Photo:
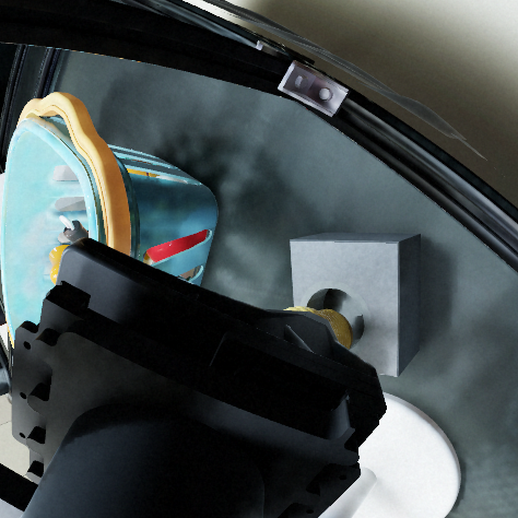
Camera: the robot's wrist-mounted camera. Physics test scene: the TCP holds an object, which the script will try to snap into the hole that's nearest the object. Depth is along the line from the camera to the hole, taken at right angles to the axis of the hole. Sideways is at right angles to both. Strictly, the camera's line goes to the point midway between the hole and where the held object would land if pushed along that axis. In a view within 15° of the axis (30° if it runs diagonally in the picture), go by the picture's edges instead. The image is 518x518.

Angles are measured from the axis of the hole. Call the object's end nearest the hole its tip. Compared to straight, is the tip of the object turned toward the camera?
Yes
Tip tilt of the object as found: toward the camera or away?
As found, the tip is tilted 5.7° toward the camera.
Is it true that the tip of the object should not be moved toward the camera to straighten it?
Yes
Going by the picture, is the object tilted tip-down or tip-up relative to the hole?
tip-down
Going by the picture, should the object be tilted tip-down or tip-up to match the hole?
tip-up
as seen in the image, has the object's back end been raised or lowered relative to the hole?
it's been raised.
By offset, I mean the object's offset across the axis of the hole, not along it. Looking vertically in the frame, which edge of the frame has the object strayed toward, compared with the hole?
The bottom edge
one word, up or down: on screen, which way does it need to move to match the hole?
up
